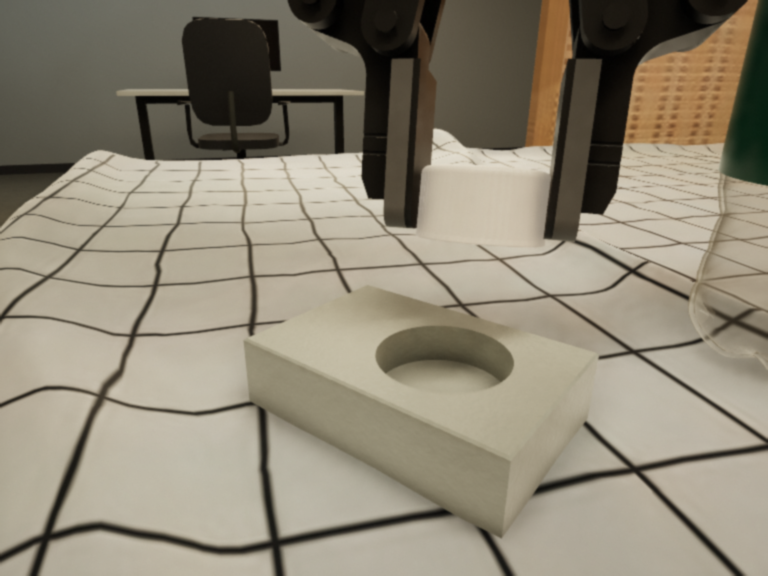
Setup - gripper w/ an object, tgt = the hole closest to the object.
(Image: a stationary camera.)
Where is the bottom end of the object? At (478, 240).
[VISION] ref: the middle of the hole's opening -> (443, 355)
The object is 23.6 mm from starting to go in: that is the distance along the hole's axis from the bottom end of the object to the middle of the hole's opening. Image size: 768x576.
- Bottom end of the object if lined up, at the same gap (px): (449, 260)

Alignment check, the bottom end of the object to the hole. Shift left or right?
Left

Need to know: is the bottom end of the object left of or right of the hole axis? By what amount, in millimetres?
6.5 mm right

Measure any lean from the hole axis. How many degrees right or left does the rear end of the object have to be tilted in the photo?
2° left.

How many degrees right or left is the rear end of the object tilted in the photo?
2° right.
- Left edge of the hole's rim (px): (376, 349)

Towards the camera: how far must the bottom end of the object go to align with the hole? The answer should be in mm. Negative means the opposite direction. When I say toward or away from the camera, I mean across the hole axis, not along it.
17.0

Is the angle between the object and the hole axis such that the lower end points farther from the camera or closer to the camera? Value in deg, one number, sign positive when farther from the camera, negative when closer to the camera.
-12

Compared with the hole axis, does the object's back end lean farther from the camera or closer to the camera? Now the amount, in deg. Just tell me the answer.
12° farther
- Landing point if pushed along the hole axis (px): (472, 326)
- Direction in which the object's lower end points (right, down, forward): [-0.07, 0.98, 0.17]
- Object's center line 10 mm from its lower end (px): (482, 199)
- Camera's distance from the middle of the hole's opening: 12.6 cm
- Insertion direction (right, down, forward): [-0.01, 0.93, 0.37]
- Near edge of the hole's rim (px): (439, 392)
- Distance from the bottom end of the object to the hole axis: 18.2 mm
